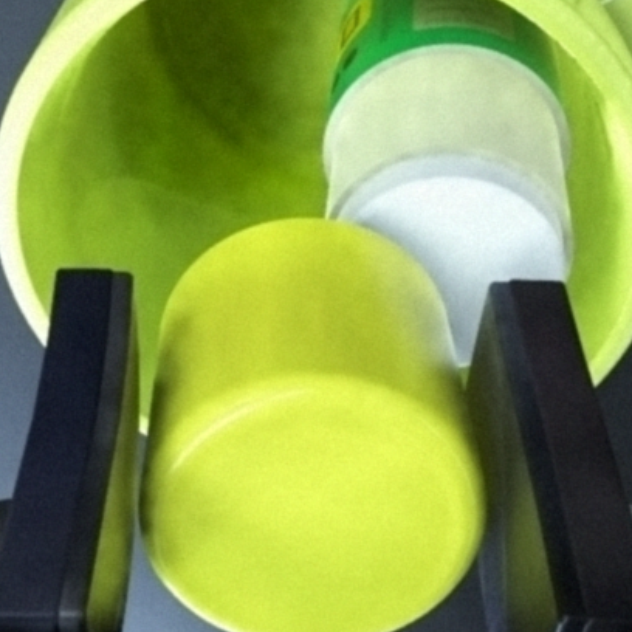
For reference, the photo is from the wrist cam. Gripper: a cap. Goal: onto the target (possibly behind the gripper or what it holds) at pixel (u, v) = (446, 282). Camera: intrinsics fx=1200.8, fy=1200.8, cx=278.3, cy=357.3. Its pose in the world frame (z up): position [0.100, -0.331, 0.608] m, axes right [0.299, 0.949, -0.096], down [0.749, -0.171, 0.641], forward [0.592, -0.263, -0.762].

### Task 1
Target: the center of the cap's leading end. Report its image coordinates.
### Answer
(304, 347)
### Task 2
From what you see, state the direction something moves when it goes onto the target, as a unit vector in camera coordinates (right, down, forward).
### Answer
[0.10, -0.64, 0.76]
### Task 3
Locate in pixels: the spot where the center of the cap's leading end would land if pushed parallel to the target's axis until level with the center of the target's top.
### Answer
(307, 318)
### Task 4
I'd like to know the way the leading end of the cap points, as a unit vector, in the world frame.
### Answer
[0.09, -0.14, -0.99]
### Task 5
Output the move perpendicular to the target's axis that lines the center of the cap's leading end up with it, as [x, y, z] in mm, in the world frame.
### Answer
[-1.3, 15.7, 0.0]
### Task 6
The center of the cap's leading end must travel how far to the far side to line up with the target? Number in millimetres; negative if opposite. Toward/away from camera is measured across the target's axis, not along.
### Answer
-6
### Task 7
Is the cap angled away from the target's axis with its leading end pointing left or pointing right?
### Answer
Left
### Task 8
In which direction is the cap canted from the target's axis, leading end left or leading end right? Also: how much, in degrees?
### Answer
Left, 6.0°
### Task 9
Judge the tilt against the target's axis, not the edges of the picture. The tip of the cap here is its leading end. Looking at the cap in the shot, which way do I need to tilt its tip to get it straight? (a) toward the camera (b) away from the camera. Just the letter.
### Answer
a
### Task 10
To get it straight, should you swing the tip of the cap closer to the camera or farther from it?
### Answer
closer
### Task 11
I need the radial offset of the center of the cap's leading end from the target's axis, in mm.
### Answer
16 mm
